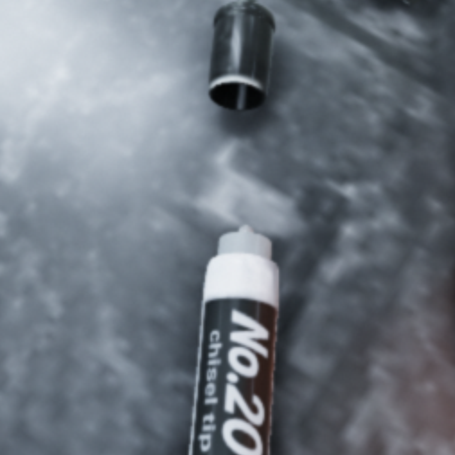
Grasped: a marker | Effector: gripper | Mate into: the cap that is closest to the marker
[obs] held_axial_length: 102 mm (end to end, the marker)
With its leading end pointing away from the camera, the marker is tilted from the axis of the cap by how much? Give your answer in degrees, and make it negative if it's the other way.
+1
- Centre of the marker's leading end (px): (246, 226)
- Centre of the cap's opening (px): (237, 96)
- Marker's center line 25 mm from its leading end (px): (239, 324)
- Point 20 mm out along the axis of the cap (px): (230, 164)
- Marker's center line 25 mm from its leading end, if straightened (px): (238, 325)
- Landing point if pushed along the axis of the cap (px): (257, 93)
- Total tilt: 1 degree
